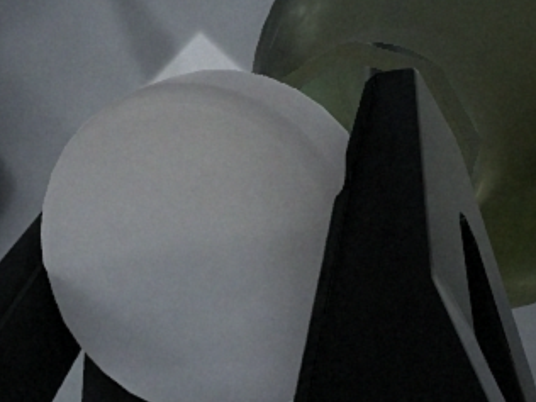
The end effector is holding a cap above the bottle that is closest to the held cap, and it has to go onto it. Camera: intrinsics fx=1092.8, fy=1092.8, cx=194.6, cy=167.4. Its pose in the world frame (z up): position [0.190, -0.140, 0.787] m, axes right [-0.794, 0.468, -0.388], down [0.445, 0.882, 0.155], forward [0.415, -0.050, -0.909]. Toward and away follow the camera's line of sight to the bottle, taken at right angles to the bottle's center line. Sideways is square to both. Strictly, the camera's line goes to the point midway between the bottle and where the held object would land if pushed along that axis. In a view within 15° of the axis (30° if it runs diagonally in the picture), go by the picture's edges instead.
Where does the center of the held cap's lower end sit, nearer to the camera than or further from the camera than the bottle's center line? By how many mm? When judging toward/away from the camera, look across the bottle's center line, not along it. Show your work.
Leading end at (233, 225), bottle at (352, 160)
Gap along the axis ≈ 20.2 mm
Pushed straight on, it lands at (295, 190)
Its miss has a component of 63.7 px further from the camera
Scale that way ≈ 8.37 px/mm
Offset = 63.7 / 8.37 = 7.6 mm
Answer: further, 7.6 mm

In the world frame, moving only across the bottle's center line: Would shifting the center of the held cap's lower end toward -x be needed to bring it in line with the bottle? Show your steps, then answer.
Move toward the bottom of the picture ≈ 0.3 mm, along [-0.04, 1.00, 0.00]
Move further from the camera ≈ -7.6 mm, along [1.00, 0.04, 0.00]
x: 0.3 × -0.04 + -7.6 × 1.0 = -7.6 mm
Answer: yes

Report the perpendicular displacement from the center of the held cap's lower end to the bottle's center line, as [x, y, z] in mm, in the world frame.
[-7.6, 0.0, 0.0]

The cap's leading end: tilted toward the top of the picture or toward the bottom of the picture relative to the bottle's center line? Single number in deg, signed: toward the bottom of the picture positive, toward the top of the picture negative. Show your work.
Leading end at (233, 225)
10 mm back along its center line: (194, 255)
If it were straight, that would be at (193, 248)
The difference has a component of 6.4 px toward the bottom of the picture
At about 11.13 px/mm, that's 6.4 / 11.13 = 0.6 mm
Its tail end leans asin(0.6 / 10) = 3° that way, so its leading end points toward the top of the picture
Answer: -3

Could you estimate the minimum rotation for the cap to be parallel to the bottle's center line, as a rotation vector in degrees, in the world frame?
[3, -1, 0]
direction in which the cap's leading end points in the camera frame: [0.38, -0.21, 0.90]
